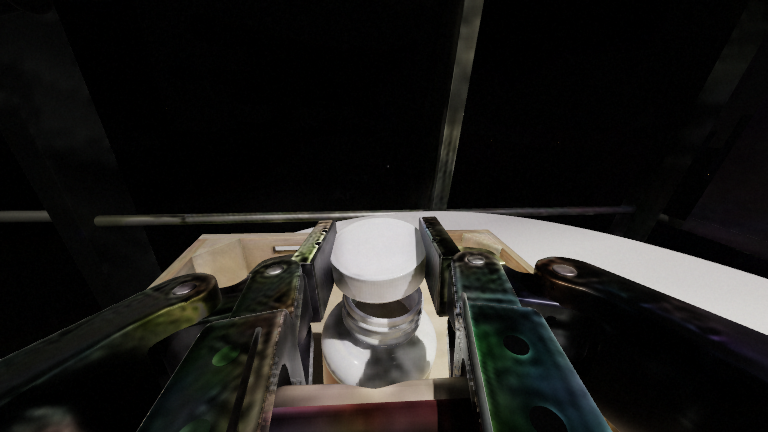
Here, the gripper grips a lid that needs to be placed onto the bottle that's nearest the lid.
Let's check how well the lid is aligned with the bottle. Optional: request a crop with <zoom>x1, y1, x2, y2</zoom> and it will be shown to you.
<zoom>250, 180, 410, 340</zoom>
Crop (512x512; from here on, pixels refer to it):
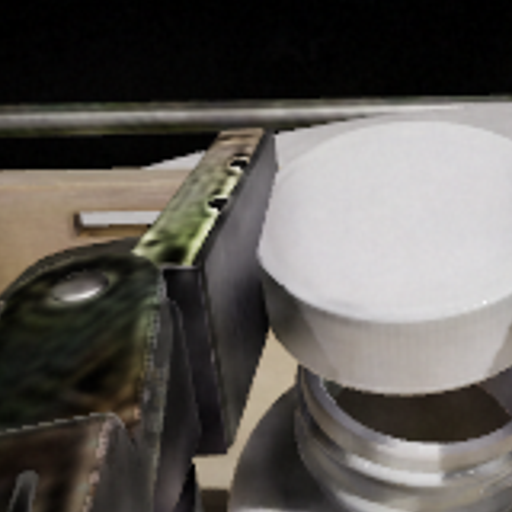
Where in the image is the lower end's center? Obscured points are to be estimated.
[413, 271]
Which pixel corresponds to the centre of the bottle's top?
[427, 350]
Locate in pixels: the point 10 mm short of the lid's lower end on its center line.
[409, 212]
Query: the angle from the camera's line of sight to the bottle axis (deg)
48°
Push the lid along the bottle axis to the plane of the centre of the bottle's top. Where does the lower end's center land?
[407, 348]
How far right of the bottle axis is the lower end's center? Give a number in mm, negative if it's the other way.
-2.9
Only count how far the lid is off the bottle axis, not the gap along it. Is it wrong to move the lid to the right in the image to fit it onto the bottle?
No
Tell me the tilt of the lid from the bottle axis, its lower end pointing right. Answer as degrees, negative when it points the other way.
6
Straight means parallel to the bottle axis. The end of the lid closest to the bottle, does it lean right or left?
It leans right.
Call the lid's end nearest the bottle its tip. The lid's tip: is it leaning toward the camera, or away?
away
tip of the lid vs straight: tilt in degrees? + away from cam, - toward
+6°
